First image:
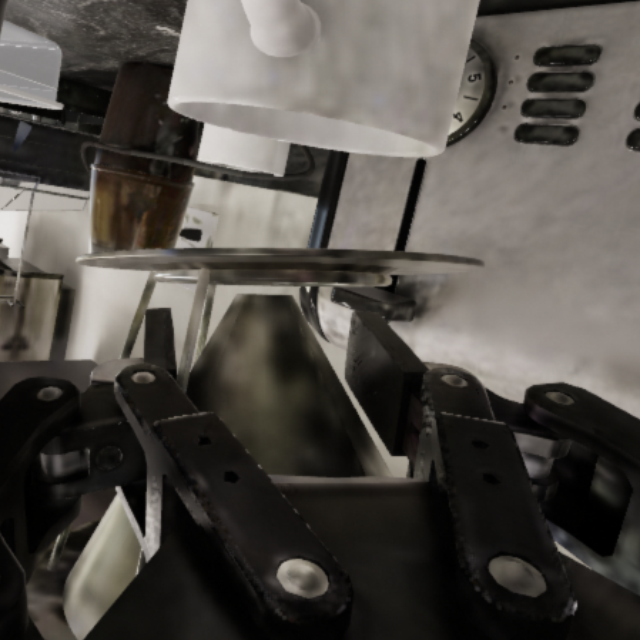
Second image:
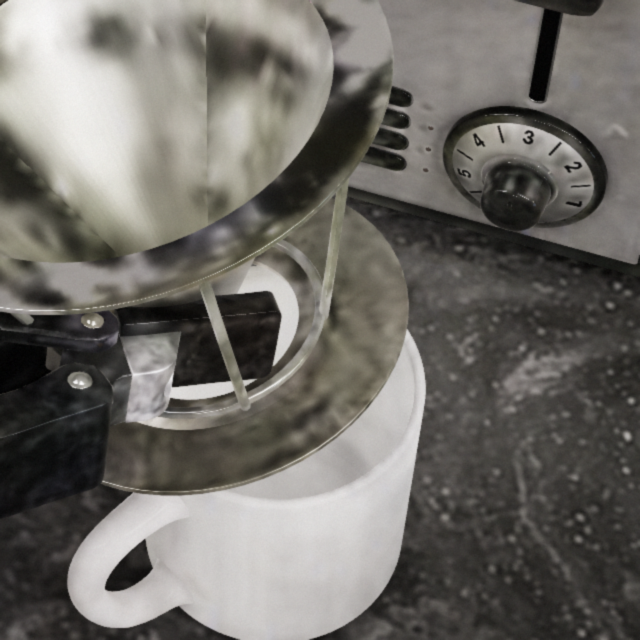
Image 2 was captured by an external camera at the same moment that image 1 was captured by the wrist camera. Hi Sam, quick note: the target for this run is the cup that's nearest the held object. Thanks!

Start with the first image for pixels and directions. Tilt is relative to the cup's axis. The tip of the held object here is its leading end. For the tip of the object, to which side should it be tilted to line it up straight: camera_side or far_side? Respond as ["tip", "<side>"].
["tip", "camera_side"]
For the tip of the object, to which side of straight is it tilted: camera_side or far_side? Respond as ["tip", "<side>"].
["tip", "far_side"]
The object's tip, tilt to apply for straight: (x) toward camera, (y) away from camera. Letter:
x
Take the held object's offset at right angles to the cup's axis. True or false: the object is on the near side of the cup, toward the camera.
True
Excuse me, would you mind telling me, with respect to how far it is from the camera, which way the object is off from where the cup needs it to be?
Too near the camera
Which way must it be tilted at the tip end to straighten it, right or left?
right
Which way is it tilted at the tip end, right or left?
left
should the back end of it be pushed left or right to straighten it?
left
